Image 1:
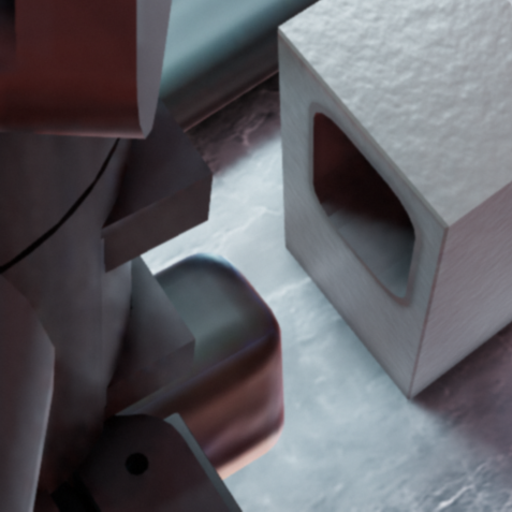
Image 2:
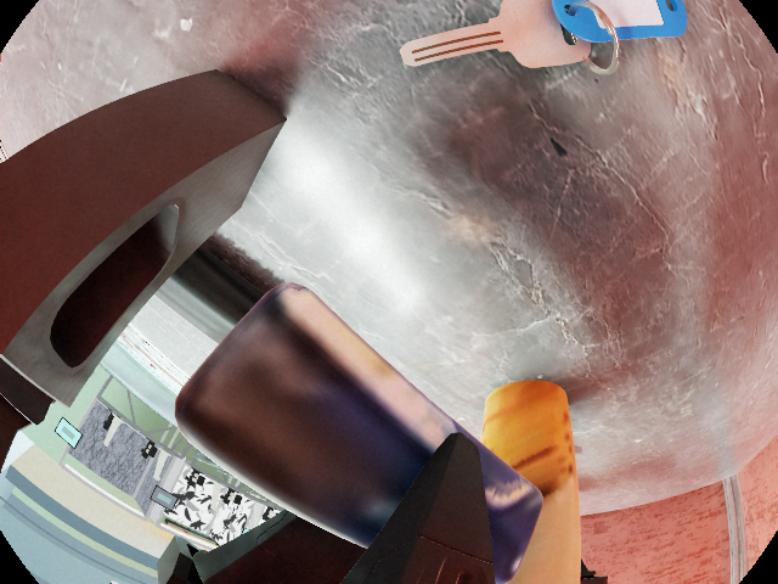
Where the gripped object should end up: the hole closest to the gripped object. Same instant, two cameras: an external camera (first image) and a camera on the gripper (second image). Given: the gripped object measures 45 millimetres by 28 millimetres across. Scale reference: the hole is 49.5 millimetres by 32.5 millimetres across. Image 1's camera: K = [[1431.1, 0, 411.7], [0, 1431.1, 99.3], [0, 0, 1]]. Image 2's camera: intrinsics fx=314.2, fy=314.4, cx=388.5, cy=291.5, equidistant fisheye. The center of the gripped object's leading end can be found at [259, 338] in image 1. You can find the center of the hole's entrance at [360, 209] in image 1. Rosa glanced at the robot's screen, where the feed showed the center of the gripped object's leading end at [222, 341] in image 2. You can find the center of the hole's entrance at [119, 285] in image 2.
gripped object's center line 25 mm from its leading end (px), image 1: [148, 402]
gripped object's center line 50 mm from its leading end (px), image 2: [372, 461]
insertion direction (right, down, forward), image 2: [-0.76, -0.58, -0.30]
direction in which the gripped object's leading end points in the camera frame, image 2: [-0.68, -0.69, -0.24]
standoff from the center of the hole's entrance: 32.2 mm
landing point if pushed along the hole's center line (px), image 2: [123, 260]
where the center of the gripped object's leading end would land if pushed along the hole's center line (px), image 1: [387, 246]
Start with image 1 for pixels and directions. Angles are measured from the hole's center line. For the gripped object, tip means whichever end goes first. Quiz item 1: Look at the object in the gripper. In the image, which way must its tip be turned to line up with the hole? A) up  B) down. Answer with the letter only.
A
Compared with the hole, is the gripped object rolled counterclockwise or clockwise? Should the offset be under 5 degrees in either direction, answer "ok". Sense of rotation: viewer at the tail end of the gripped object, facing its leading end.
counterclockwise
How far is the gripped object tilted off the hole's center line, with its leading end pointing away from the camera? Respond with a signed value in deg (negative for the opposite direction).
7
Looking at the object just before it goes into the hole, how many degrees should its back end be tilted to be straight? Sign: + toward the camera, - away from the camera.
-7°
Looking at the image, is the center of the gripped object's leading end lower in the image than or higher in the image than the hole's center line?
lower
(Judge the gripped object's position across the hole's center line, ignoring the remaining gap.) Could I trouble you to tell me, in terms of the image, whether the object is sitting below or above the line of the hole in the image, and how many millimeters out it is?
Below, 9.4 mm
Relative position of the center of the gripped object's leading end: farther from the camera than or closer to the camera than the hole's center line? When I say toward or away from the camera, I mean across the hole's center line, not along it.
closer
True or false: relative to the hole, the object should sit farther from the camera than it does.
True
